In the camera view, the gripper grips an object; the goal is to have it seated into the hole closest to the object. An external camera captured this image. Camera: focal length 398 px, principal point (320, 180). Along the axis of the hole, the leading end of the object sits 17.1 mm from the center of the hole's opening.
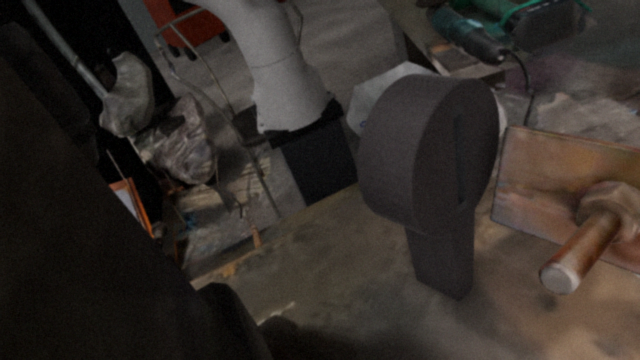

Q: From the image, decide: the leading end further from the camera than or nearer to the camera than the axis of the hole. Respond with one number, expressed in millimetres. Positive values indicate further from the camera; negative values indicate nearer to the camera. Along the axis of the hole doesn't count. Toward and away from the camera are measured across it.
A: +8.5
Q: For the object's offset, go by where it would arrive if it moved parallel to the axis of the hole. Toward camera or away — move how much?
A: 8.5 mm toward the camera.
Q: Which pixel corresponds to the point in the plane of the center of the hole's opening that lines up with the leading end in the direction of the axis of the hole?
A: (467, 166)
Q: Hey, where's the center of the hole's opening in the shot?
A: (460, 161)
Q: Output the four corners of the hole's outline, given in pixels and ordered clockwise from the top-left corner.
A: (453, 118), (462, 112), (466, 199), (458, 206)
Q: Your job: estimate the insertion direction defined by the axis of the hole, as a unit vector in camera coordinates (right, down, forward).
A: [-0.66, -0.25, 0.71]
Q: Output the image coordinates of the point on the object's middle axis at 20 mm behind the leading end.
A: (541, 185)
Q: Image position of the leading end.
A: (499, 174)
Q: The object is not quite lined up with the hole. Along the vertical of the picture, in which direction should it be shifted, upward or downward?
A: Upward
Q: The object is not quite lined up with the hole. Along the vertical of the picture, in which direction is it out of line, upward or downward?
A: Downward
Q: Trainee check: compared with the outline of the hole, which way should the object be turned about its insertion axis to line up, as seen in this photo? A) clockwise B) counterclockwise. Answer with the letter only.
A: B
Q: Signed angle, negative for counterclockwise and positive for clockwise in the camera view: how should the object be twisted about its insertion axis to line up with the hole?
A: -13°
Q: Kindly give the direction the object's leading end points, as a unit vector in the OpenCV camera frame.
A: [-0.67, -0.28, 0.69]
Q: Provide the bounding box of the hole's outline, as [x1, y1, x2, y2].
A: [453, 112, 466, 206]
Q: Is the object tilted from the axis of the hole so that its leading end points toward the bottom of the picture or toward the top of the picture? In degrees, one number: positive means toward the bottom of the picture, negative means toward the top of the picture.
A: -1
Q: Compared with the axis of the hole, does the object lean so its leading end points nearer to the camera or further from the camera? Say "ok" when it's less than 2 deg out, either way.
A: ok
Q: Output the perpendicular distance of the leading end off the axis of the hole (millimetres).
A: 8.6
